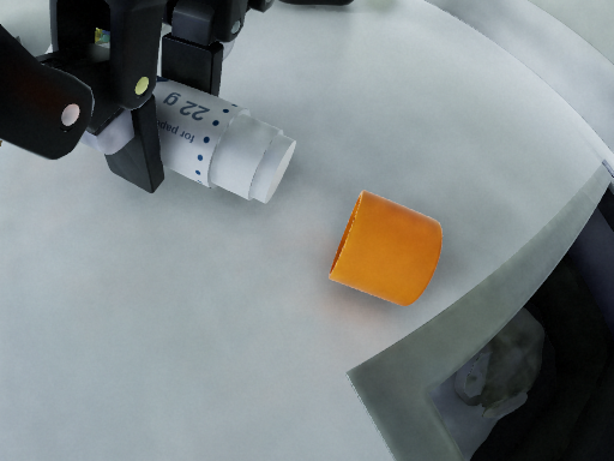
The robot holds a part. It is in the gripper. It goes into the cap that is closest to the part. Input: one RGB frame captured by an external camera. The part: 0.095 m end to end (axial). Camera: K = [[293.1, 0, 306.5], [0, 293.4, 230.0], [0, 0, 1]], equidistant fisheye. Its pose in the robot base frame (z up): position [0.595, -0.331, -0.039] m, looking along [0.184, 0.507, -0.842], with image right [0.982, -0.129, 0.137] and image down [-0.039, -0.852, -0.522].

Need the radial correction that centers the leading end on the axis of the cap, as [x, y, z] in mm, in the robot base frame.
[-4.6, -8.8, -3.9]
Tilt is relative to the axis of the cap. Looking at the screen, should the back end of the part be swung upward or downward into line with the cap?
downward
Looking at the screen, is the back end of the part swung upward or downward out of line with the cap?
upward
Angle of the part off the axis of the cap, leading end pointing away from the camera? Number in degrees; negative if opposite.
7
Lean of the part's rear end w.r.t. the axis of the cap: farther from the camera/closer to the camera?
closer
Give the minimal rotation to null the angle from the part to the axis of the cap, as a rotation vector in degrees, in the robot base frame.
[-4, -7, 0]
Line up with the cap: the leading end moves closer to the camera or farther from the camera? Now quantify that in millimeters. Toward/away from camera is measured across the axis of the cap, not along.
Unclear from this view: somewhere between 8.0 mm closer and 10.0 mm farther. A closer look or another angle would help.
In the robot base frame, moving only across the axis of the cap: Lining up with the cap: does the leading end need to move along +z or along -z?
-z
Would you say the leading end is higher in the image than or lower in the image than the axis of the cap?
higher
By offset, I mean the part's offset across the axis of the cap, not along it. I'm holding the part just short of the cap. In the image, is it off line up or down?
up
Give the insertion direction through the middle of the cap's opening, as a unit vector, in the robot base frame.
[0.88, -0.47, 0.00]
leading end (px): [280, 172]
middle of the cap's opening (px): [345, 233]
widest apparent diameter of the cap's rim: 86 px
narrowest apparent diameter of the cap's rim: 5 px
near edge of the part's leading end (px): [277, 168]
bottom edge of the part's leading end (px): [265, 203]
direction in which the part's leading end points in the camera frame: [0.90, 0.43, 0.05]
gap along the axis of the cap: 24.9 mm
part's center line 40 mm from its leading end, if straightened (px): [176, 137]
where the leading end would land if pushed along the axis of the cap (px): [357, 201]
